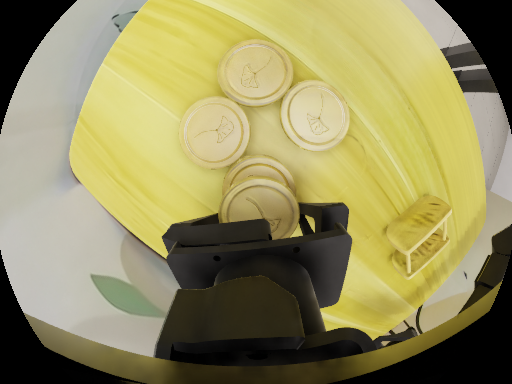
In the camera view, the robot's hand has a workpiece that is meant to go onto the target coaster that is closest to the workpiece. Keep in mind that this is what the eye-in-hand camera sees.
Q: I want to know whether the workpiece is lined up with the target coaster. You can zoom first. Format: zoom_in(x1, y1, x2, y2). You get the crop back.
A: zoom_in(160, 150, 310, 300)
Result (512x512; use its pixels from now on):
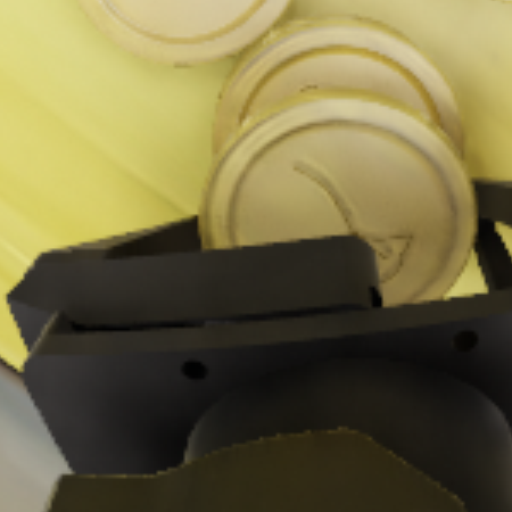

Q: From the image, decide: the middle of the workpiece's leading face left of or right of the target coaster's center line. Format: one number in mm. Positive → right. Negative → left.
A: -0.4

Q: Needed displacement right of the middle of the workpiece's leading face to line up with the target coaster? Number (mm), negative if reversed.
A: 0.4

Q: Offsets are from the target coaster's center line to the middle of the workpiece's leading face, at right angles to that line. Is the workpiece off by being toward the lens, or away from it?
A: Away from the lens, 15.5 mm.

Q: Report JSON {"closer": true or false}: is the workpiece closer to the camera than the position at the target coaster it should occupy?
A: {"closer": false}
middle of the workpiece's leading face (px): [338, 217]
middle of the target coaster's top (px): [339, 150]
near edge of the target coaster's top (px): [337, 20]
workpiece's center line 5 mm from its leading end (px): [338, 225]
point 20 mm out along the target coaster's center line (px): [339, 175]
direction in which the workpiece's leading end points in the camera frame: [0.00, -0.34, 0.94]
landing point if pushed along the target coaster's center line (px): [338, 196]
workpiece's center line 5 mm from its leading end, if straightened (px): [338, 225]
